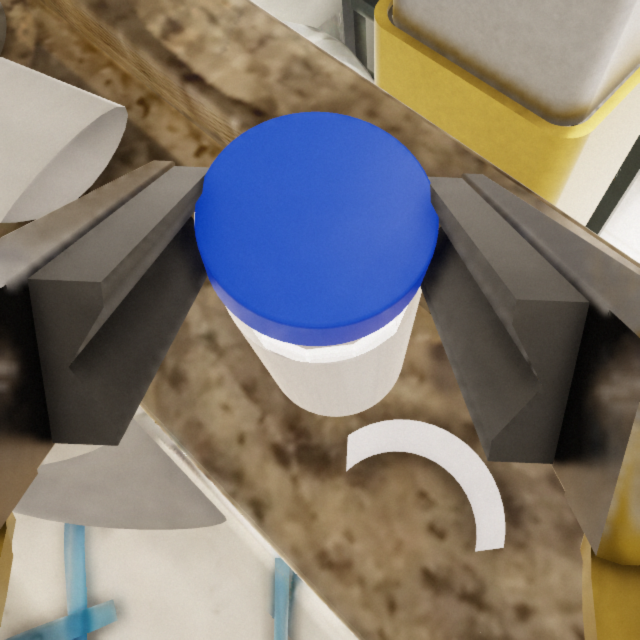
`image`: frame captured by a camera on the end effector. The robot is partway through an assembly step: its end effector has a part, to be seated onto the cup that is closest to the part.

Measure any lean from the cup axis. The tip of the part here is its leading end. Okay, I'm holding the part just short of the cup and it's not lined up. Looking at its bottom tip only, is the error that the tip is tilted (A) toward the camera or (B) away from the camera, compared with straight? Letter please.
B
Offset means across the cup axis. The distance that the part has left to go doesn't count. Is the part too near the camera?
No
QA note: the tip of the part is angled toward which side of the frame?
Left
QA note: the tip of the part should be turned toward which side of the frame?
Right
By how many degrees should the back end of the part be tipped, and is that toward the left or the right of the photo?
5°, toward the left.
